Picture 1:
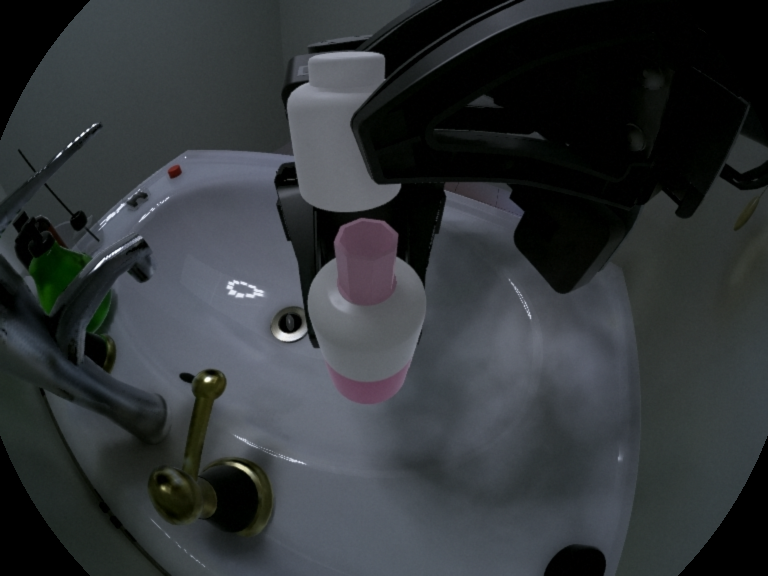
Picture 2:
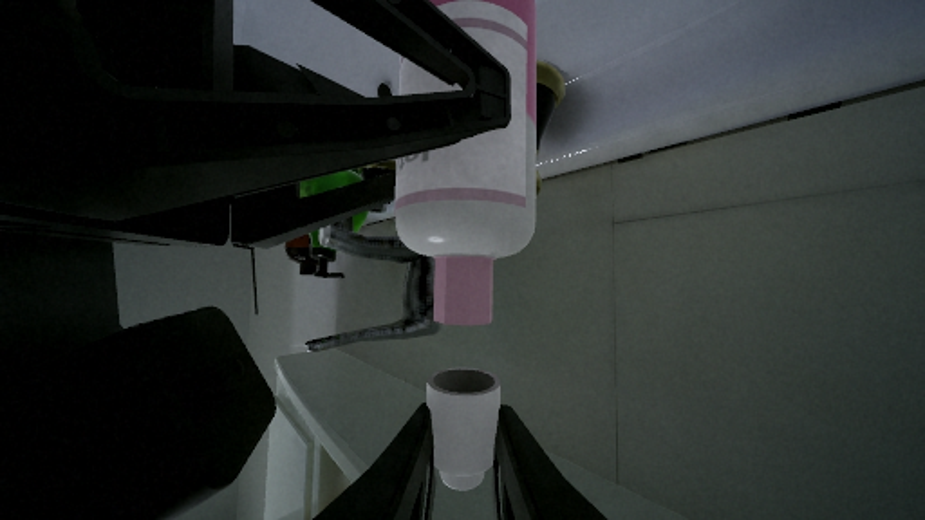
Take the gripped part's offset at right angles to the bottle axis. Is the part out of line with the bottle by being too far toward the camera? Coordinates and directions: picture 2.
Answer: No

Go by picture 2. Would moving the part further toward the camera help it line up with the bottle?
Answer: Yes
